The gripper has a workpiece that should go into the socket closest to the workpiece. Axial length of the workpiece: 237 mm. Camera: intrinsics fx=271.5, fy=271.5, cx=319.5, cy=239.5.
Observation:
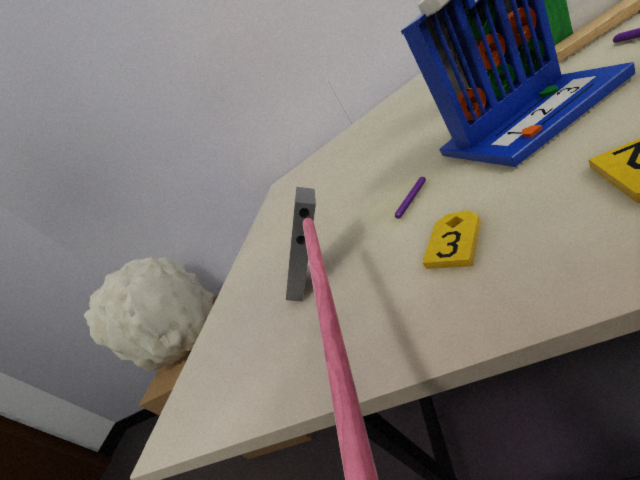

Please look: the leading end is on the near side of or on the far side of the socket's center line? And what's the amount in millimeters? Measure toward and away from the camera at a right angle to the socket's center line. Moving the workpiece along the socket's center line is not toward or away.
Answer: Near side, 0.2 mm
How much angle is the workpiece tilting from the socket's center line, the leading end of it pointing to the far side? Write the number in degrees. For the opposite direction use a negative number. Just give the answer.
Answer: 1
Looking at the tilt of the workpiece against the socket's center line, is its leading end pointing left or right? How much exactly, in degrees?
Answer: Left, 5°
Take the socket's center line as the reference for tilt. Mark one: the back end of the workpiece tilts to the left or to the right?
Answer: right
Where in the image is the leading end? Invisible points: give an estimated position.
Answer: [307, 219]
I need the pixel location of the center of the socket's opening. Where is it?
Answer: [304, 212]
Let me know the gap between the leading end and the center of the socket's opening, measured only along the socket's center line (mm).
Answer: 14.3 mm
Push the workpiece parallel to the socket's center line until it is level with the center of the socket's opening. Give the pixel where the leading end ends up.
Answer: [307, 212]
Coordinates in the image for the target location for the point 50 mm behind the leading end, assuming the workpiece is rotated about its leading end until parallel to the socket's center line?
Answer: [307, 249]
